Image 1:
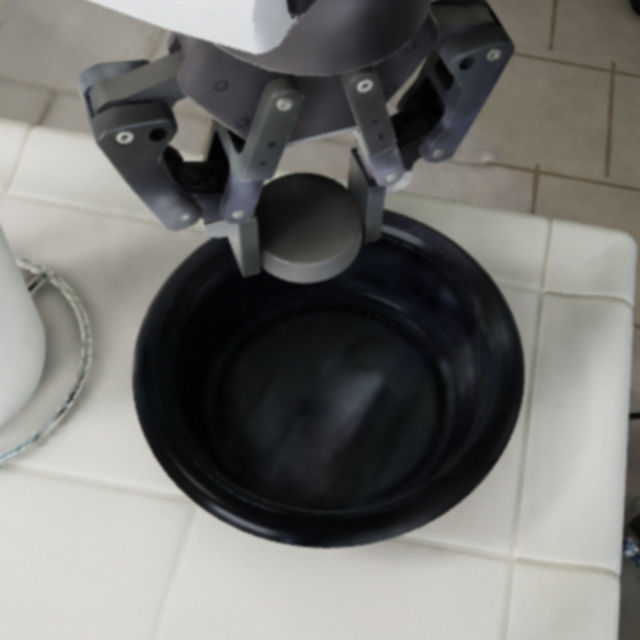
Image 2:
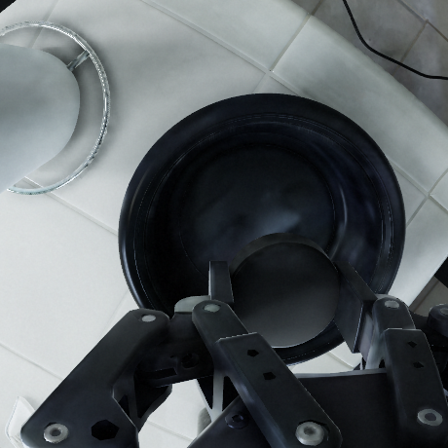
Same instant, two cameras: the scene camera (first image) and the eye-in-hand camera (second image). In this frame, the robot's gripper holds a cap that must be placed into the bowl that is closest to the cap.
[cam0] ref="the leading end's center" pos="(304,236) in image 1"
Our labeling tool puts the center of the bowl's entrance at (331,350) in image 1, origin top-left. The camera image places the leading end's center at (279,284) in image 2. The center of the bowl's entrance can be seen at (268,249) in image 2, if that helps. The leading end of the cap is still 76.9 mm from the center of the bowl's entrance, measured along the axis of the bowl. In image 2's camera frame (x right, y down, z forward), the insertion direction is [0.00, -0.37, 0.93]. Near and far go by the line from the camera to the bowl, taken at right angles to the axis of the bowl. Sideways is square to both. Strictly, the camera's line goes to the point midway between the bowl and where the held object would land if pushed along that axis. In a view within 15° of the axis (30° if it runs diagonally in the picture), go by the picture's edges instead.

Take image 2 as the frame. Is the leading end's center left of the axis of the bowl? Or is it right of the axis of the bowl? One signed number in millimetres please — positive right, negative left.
-1.1

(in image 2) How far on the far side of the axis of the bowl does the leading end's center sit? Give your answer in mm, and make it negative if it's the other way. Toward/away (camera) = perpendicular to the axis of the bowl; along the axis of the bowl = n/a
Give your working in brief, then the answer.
Image 2: leading end at (279,284), bowl at (268,249)
Image 1: leading end at (304,236), bowl at (331,350)
Let g be the gap along the axis, d the offset away from image 2's camera, and s the offset to the right in image 2
s ≈ -1.1 mm
In image 2 it looks 15.2 mm out along the axis: 0.38 g + 0.92 d + 0.01 s = 15.2
In image 1 it looks 45.9 mm out along the axis: 0.48 g - 0.63 d + 0.61 s = 45.9
Solving: g = 77.0 mm, d = -15.3 mm
=> -15.3

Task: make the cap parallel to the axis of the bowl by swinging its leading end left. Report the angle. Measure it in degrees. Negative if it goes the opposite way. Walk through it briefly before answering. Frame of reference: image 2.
Leading end at (279,284)
10 mm back along its center line: (283,296)
If it were straight, that would be at (283,296)
The difference has a component of 0.1 px right
At about 2.59 px/mm, that's 0.1 / 2.59 = 0.0 mm
Its tail end leans asin(0.0 / 10) = 0° that way
=> 0
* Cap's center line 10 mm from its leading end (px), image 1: (304,221)
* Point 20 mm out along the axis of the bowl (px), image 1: (331,329)
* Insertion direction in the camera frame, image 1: [-0.09, 0.52, 0.85]
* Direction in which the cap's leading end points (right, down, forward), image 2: [0.00, -0.37, 0.93]
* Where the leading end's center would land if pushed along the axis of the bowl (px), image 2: (258,227)
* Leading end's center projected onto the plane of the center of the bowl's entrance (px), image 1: (307,331)
